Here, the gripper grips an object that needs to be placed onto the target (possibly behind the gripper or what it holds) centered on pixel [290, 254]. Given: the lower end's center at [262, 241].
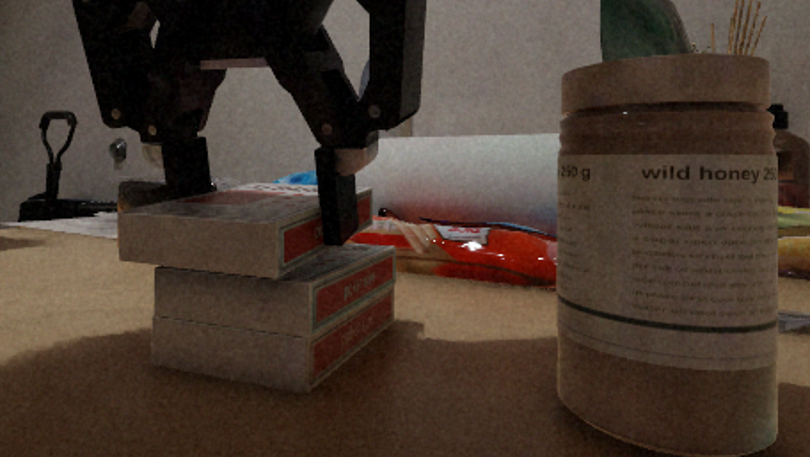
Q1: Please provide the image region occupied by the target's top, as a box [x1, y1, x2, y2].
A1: [152, 237, 397, 282]
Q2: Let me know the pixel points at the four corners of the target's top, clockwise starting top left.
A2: [152, 266], [278, 237], [397, 245], [310, 282]
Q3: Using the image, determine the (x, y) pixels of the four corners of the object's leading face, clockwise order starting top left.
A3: [118, 261], [254, 217], [373, 225], [276, 279]
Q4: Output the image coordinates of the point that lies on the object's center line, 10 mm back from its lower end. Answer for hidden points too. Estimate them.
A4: [262, 217]
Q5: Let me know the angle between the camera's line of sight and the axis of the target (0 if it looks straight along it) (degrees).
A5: 81°
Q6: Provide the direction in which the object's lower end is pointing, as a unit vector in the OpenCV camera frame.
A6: [0.01, 1.00, 0.07]
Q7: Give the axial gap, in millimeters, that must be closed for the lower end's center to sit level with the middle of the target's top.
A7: 6 mm
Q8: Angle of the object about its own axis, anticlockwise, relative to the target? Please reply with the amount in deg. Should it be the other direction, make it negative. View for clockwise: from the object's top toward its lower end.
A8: 1
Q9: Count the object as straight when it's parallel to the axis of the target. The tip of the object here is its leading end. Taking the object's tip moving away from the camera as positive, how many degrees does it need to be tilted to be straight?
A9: -5°
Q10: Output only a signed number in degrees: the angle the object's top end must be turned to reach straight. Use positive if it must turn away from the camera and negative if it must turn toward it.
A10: 5
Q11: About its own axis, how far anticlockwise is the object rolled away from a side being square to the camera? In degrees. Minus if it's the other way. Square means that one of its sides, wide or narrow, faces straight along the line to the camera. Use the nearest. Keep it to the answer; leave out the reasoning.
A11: -32
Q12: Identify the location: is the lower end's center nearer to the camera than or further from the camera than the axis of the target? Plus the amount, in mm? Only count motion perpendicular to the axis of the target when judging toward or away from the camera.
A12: Unclear from this view: probably between 14 mm nearer and 6 mm further. A closer look or another angle would help.
